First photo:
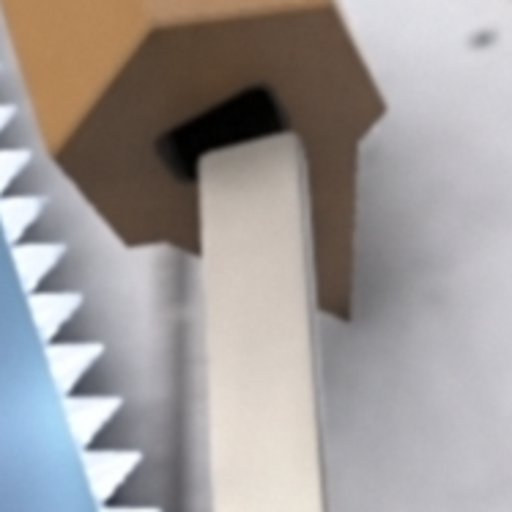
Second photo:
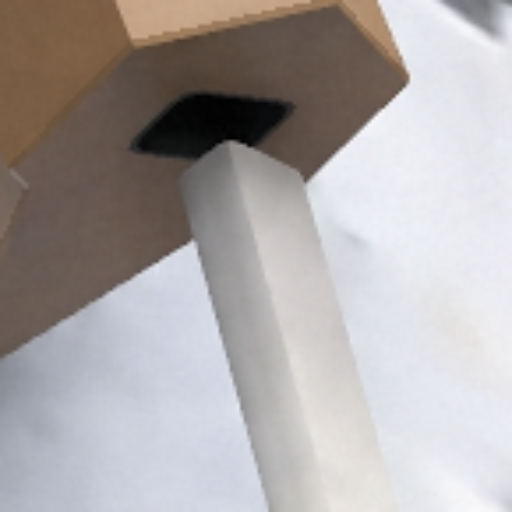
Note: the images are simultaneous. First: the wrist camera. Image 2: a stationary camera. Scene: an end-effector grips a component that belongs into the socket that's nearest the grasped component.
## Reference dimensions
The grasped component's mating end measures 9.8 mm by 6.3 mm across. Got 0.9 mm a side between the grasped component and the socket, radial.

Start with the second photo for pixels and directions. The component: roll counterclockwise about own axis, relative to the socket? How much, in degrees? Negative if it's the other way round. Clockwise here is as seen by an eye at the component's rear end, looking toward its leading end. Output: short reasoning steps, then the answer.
Across its leading end, its midline runs from x=211, y=196 to x=266, y=151
Matched to the socket, that would run from x=217, y=199 to x=261, y=148
So it's rolled about 11° clockwise
So: -11
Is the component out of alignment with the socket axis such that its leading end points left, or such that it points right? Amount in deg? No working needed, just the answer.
5° right
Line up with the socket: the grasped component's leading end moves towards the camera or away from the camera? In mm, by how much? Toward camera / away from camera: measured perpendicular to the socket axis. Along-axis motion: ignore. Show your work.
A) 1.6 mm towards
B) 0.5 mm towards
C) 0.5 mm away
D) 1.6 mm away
The second photo: leading end at x=238, y=174, socket at x=212, y=127
The first photo: leading end at x=252, y=161, socket at x=223, y=134
Let g be the gap along the axis, d the offset away from the second photo's camera, and s the offset to the right in the second photo
s ≈ 0.6 mm
In the second photo it looks 4.3 mm out along the axis: 0.87 g + 0.48 d = 4.3
In the first photo it looks 1.7 mm across the axis (right is positive): 0.84 d + 0.54 s = 1.7
Solving: g = 4.0 mm, d = 1.6 mm
So: A
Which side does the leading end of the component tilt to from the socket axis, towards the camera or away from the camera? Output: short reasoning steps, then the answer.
If it were straight, the component would be seen about 61° from end-on
It's seen about 48° from end-on
Its rear end leans 61 - 48 = 13° towards the camera, so its leading end points away from the camera
So: away
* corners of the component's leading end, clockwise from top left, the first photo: x=195, y=148, x=298, y=129, x=308, y=173, x=209, y=191
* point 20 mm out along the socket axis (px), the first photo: x=285, y=296
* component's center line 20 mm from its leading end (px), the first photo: x=263, y=334
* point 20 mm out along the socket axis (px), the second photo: x=295, y=332
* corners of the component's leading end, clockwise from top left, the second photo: x=169, y=173, x=224, y=127, x=308, y=174, x=252, y=219
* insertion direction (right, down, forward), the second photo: [-0.36, -0.80, 0.48]
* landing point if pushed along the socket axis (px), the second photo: x=222, y=133
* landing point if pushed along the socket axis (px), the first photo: x=240, y=130
